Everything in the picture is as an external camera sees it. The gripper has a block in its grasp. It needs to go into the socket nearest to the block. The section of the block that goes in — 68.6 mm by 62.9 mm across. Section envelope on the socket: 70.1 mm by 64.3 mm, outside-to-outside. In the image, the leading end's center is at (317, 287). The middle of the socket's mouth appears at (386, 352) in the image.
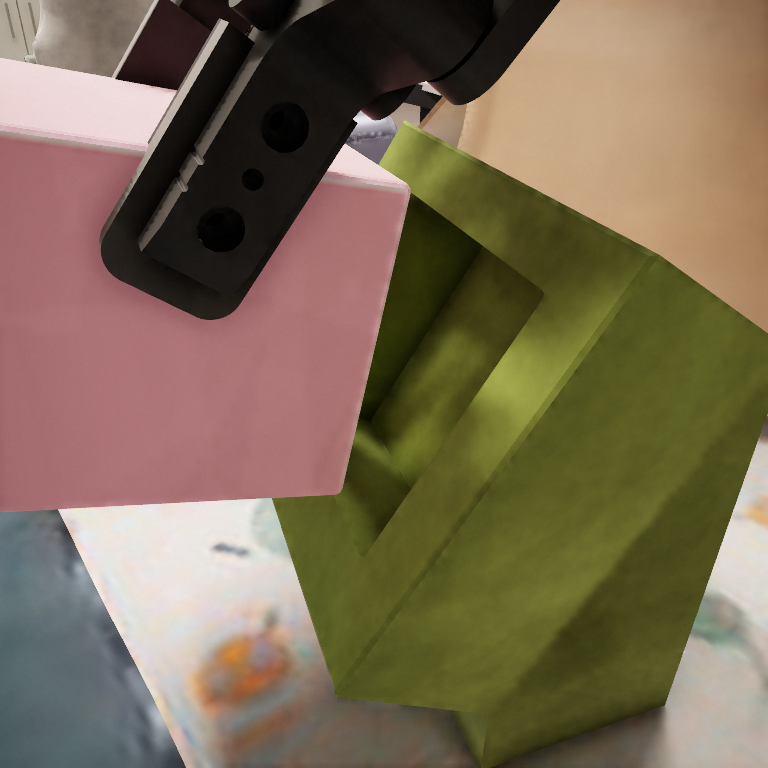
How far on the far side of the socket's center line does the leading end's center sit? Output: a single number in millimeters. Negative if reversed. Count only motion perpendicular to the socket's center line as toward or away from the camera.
4
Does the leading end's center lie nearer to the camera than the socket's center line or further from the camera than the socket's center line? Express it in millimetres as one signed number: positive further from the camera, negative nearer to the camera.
4
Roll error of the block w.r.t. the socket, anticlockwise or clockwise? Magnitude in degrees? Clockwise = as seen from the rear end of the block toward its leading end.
Anticlockwise, 1°
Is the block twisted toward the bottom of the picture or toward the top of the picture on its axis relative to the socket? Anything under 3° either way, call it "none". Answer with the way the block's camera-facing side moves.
none
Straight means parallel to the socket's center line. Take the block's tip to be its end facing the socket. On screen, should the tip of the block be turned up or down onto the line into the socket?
down
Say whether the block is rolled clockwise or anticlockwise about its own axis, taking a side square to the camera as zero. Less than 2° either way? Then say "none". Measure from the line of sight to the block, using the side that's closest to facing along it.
Clockwise
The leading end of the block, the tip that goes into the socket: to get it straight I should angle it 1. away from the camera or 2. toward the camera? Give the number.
1
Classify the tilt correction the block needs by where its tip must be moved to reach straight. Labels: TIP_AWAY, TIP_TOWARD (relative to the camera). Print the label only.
TIP_AWAY
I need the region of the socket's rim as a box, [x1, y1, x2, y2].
[286, 188, 546, 560]
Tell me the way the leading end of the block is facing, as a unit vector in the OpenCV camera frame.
[0.90, 0.00, 0.44]
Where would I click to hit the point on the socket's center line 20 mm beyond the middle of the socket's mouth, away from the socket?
(313, 319)
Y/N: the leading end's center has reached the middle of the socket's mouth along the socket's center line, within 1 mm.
No
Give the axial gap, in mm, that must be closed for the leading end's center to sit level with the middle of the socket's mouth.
20 mm
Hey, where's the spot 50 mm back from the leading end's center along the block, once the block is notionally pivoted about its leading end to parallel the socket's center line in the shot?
(88, 178)
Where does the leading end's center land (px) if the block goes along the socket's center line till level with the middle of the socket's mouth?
(390, 321)
